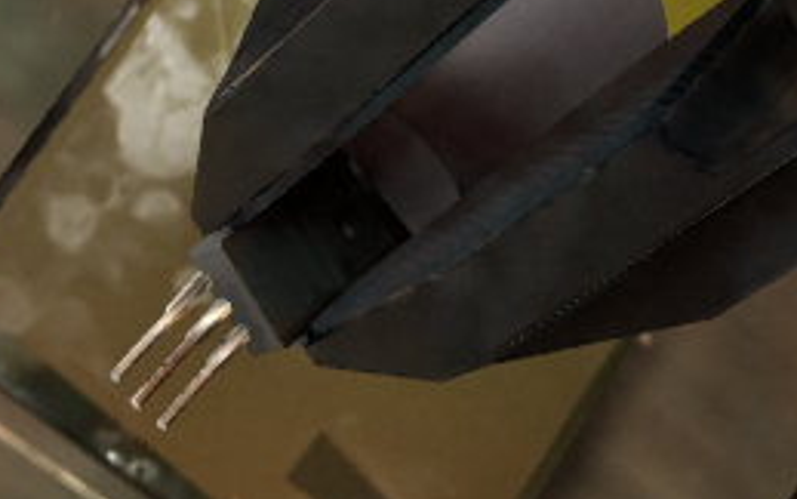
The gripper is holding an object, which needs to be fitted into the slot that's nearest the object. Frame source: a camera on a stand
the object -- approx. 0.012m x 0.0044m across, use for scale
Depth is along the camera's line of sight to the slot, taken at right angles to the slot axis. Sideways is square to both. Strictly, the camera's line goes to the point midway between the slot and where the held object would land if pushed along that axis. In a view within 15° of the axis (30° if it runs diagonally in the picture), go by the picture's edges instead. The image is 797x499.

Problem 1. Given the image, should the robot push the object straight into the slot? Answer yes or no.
No. Roll the object 12.9° anticlockwise, as seen from its back end. Then push it straight in.
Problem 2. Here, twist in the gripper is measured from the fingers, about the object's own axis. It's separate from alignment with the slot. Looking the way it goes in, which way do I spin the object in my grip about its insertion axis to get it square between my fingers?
Counterclockwise
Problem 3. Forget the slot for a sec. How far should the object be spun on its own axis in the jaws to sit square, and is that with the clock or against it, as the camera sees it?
14.3 degrees against the clock
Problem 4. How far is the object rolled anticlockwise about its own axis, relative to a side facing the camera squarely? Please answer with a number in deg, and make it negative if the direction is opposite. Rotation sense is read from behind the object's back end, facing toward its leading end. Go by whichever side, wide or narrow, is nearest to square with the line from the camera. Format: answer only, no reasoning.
-17.6
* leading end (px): (353, 203)
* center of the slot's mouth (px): (360, 201)
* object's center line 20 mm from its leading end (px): (219, 327)
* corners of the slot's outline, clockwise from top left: (300, 157), (330, 134), (421, 245), (390, 266)
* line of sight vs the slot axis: 49.2°
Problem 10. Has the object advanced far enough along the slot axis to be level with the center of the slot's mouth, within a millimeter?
yes
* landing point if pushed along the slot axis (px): (358, 199)
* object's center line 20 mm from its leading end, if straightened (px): (221, 328)
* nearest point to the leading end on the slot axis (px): (356, 205)
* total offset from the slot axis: 0.3 mm
